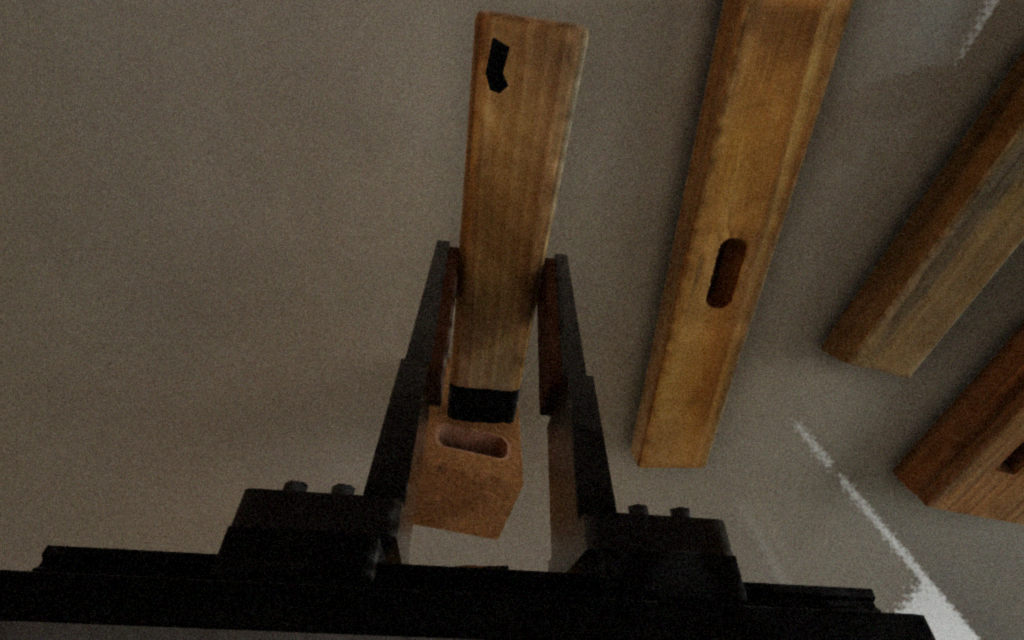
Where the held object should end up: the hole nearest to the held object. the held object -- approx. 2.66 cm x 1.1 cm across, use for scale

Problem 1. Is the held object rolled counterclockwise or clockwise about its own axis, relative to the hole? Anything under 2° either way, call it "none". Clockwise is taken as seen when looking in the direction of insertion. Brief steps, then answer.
Across its leading end, its midline runs from [447, 411] to [514, 416]
Matched to the hole, that would run from [447, 410] to [514, 416]
So it's rolled about 1° counterclockwise
Final answer: none
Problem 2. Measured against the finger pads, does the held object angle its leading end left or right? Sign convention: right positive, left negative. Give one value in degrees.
0
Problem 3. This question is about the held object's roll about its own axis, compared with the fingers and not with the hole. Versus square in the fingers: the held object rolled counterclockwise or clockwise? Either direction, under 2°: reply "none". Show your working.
Across its leading end, its midline runs from [447, 411] to [514, 416]
Square in the fingers, that would run from [447, 411] to [514, 416]
So it's rolled about 0°
Final answer: none
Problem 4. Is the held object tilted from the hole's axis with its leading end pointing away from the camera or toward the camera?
away
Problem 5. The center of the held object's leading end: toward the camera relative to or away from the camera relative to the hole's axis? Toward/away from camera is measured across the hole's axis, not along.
away
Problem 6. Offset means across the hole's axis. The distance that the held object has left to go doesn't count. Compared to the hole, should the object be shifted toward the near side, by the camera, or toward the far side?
Toward the near side, 6.2 mm.
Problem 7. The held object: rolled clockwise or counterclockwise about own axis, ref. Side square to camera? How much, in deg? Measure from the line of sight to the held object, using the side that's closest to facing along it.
counterclockwise, 4°
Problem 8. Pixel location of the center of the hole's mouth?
[473, 441]
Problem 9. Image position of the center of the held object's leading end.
[481, 413]
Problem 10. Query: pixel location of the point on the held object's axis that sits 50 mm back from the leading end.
[494, 311]
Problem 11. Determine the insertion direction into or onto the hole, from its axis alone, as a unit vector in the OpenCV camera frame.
[-0.31, 0.84, 0.45]
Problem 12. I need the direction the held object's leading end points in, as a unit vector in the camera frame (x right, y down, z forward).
[-0.13, 0.80, 0.59]
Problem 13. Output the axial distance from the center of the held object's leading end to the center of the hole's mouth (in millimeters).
8.9 mm
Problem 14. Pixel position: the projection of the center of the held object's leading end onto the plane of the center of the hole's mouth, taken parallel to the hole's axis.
[474, 430]
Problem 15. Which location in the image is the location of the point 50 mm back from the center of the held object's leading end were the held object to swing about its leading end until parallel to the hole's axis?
[521, 305]
